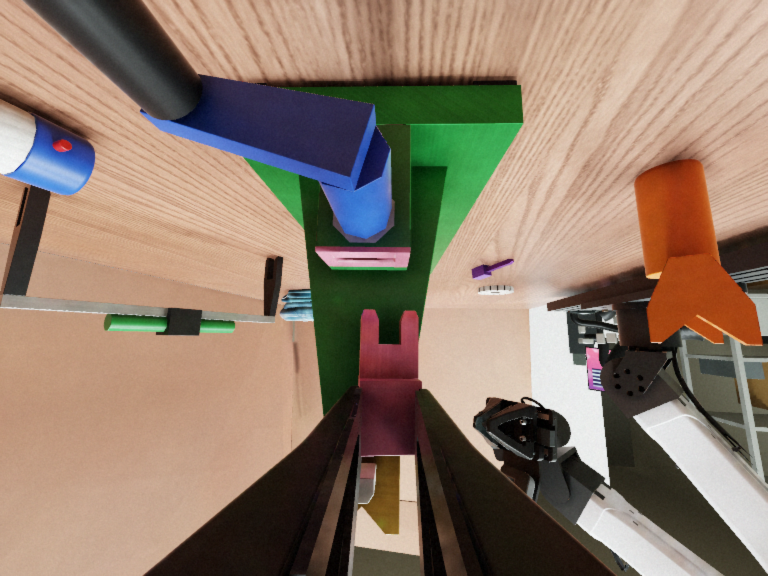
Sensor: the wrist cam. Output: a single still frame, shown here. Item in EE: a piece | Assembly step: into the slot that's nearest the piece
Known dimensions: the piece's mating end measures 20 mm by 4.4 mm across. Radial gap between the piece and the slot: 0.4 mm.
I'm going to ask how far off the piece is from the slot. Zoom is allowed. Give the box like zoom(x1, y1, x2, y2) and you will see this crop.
zoom(220, 210, 540, 530)
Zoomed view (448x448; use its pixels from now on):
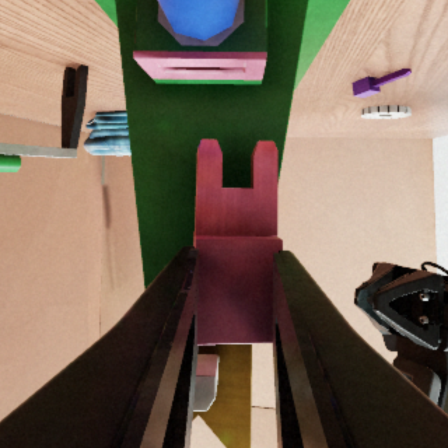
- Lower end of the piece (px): (237, 140)
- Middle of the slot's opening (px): (203, 70)
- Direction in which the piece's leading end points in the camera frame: [0.02, -0.98, 0.17]
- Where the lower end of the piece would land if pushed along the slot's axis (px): (238, 70)
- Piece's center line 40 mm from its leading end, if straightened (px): (234, 309)

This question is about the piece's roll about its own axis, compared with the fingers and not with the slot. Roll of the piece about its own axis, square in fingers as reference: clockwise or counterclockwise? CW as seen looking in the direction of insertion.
Clockwise

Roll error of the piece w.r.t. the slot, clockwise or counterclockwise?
Clockwise

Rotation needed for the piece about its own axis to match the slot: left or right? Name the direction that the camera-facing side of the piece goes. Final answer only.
Left

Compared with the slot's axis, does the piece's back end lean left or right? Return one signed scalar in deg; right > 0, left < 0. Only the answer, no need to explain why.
0

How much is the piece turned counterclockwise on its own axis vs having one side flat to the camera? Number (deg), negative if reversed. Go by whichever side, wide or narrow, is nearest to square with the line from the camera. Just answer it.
-7
